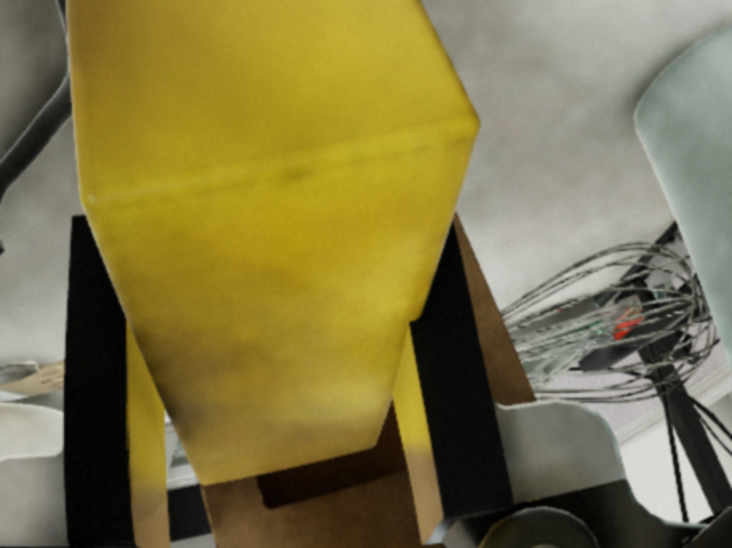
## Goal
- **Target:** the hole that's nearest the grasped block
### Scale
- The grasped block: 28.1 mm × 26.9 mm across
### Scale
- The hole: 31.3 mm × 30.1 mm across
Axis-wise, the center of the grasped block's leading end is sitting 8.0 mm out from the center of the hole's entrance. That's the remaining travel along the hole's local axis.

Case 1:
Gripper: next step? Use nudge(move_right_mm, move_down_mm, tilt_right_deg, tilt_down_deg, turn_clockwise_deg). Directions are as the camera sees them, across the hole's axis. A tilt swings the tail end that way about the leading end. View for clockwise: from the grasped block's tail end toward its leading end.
nudge(10.0, 0.0, -1, 5, -2)

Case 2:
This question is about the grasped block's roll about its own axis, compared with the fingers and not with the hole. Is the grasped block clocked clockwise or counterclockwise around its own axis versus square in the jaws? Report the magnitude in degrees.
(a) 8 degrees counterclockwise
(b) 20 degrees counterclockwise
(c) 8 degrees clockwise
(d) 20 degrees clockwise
a
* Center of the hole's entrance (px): x=330, y=403
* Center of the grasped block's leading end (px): x=269, y=391
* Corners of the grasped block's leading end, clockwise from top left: x=169, y=335, x=332, y=301, x=378, y=448, x=199, y=488
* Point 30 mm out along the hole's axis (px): x=339, y=351
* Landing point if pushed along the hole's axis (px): x=271, y=403
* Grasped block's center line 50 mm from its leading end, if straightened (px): x=255, y=273
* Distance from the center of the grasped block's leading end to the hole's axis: 10 mm
